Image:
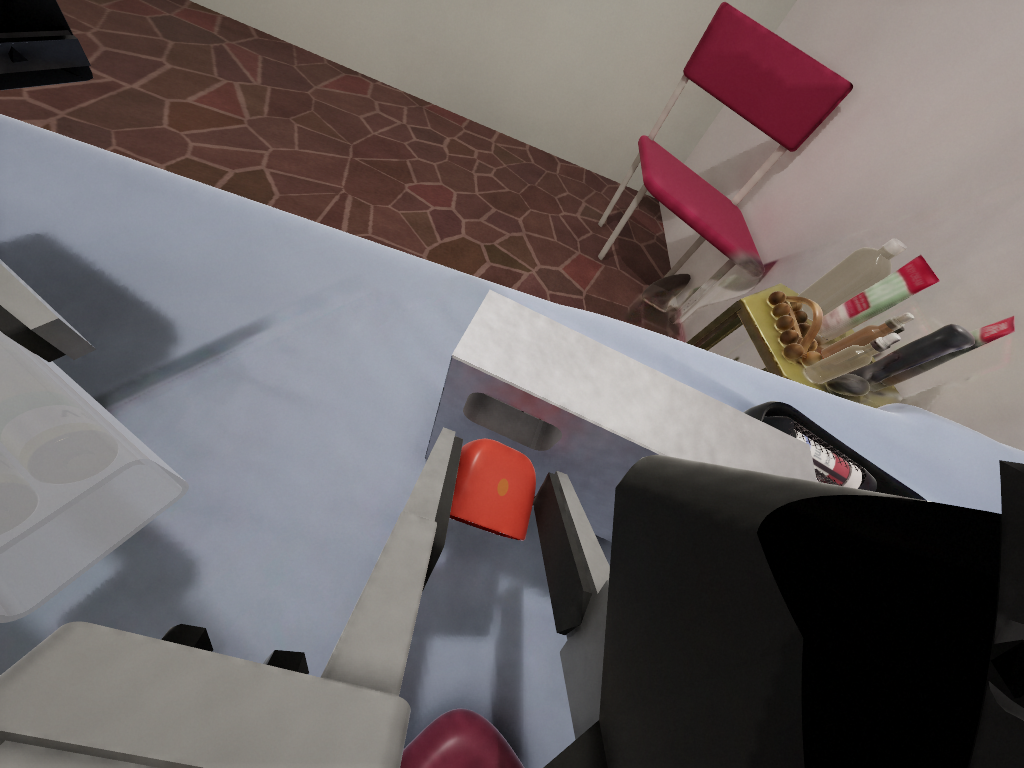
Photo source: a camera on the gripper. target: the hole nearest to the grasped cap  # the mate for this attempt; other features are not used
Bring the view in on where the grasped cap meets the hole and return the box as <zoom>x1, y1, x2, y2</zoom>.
<zoom>430, 340, 650, 560</zoom>
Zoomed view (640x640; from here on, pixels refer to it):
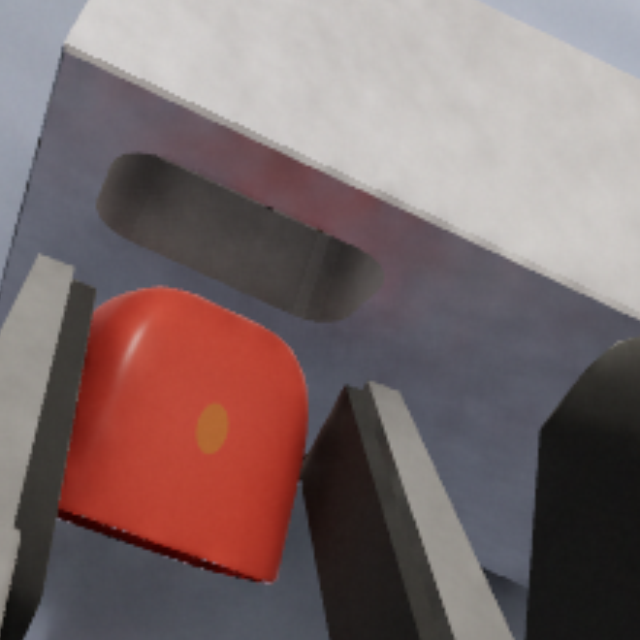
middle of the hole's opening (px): (235,243)
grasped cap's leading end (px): (210,312)
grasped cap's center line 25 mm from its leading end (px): (142,538)
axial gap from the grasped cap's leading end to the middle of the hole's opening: 7.2 mm
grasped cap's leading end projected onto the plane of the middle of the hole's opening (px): (230,260)
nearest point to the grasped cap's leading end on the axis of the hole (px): (214,296)
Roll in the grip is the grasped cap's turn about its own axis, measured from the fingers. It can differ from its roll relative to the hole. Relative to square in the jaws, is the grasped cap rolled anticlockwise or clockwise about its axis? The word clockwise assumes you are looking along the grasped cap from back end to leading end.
clockwise
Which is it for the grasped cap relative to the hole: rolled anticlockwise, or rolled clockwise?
clockwise
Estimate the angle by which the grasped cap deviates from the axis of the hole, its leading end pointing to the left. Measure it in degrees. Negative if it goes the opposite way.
4
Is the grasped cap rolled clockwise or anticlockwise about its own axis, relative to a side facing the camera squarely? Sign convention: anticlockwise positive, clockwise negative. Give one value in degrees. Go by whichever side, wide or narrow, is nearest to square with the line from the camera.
-27
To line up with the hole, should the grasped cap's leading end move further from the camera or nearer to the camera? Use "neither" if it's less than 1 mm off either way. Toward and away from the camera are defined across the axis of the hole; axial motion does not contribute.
nearer
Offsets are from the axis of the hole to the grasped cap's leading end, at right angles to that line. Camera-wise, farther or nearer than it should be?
Farther
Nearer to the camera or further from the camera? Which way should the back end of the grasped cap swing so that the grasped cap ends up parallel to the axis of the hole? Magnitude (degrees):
nearer, 9°
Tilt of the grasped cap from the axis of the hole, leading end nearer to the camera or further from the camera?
nearer
